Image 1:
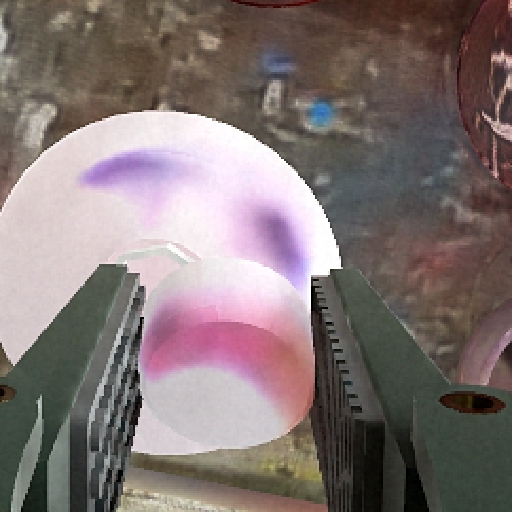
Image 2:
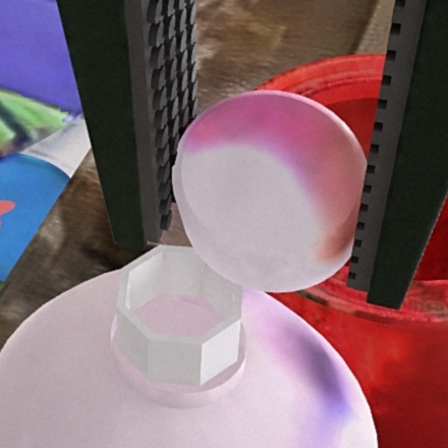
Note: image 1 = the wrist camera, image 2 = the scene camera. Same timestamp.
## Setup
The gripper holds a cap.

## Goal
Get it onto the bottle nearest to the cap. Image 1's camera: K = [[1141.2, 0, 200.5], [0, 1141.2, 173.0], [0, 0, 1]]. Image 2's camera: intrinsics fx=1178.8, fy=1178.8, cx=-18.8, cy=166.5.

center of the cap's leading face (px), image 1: (227, 327)
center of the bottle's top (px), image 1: (153, 306)
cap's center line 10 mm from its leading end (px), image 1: (226, 364)
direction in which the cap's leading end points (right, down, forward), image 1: [0.03, -0.44, 0.90]
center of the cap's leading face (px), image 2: (270, 206)
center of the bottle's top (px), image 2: (179, 292)
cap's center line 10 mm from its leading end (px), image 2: (268, 186)
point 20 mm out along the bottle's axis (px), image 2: (182, 215)
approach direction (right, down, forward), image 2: [0.10, 0.70, 0.71]
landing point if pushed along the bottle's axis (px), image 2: (258, 312)
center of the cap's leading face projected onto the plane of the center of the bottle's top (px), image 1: (226, 309)
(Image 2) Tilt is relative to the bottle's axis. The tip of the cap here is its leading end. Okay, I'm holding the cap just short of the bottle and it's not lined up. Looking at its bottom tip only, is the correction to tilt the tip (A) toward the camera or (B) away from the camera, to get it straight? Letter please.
A
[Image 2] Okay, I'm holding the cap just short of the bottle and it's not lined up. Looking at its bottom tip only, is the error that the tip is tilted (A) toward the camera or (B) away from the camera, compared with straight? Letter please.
B
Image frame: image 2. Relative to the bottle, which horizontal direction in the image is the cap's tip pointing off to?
Right
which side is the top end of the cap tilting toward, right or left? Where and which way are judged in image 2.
left
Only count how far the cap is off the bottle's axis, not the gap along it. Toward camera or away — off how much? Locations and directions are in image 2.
2.8 mm toward the camera.
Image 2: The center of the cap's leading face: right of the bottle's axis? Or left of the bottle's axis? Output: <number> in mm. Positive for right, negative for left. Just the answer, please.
13.4
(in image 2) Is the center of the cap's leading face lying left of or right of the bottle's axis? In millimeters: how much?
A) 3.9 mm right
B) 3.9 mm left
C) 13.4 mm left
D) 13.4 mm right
D
